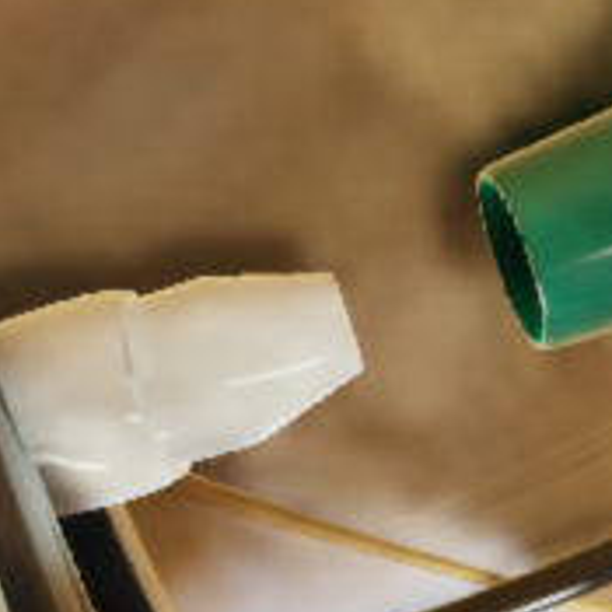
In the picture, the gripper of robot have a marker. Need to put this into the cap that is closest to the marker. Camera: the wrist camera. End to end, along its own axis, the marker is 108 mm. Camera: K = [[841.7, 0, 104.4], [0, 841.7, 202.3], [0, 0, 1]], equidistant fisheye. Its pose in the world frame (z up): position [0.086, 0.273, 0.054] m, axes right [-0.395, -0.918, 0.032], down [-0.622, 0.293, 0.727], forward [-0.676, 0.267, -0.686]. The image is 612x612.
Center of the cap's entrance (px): (510, 261)
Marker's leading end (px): (348, 321)
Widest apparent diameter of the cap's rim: 174 px
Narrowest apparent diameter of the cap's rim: 33 px
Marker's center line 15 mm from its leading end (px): (175, 377)
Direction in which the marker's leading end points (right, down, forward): [0.91, -0.33, -0.24]
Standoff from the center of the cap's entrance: 14.7 mm
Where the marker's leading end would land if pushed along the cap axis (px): (517, 260)
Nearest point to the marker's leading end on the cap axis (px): (348, 319)
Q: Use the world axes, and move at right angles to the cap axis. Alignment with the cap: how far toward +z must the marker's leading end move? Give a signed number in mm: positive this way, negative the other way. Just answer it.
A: -1.8
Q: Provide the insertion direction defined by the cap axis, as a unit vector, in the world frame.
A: [0.01, -1.00, -0.05]
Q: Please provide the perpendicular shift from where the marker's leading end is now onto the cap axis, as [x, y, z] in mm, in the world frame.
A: [-2.5, 0.1, -1.8]
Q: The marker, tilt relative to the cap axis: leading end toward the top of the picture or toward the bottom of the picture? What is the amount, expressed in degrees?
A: 0°
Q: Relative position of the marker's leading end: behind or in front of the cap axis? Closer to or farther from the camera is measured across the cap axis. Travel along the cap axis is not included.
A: In front
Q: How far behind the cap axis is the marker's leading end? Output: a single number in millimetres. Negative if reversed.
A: -3.0
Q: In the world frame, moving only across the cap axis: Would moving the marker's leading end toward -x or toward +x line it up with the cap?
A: -x
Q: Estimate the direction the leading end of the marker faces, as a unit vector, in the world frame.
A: [0.01, -1.00, -0.05]
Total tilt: 0°
